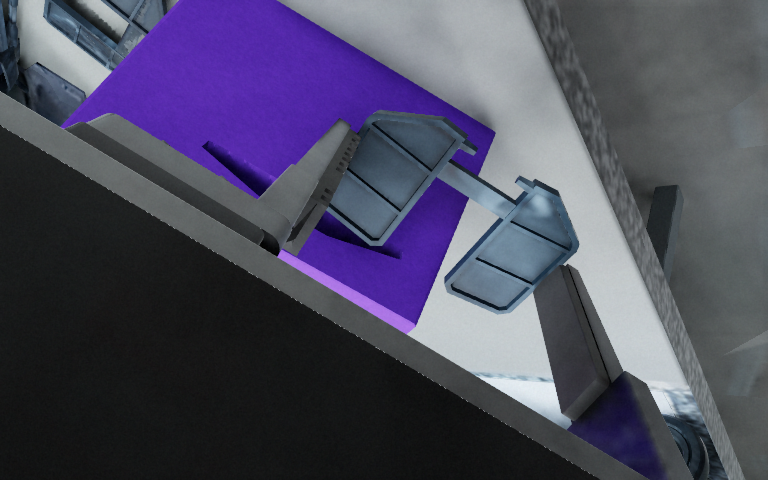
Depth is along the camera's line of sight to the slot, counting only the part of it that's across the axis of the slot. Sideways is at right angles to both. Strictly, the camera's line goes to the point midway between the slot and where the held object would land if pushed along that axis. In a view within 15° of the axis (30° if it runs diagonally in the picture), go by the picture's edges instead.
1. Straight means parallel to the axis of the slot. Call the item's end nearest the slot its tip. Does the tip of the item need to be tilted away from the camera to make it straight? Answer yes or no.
yes
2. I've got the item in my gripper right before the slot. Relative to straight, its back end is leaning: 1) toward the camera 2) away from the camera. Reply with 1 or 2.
2
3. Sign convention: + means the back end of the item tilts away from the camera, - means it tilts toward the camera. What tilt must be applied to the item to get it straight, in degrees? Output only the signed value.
-19
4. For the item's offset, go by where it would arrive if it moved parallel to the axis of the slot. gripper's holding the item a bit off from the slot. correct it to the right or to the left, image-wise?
to the left
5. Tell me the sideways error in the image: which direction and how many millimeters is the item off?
Right, 34.7 mm
